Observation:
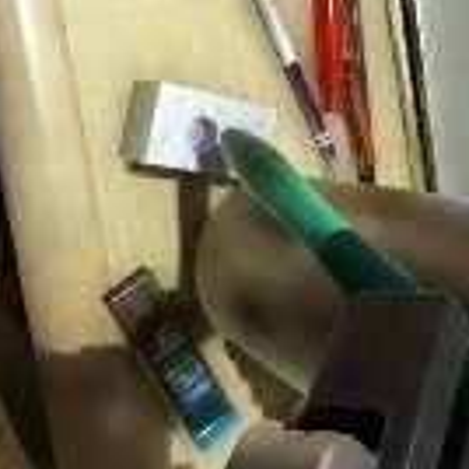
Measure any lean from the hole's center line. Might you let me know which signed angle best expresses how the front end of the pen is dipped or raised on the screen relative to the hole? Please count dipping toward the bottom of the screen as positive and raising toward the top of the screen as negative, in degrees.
-14°
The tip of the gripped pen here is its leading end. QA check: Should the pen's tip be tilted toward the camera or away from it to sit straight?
The tip should be tilted 9° toward the camera.
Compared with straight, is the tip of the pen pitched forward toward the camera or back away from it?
The tip is pitched back away from the camera.
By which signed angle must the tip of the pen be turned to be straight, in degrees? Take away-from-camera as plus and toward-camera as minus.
-9°
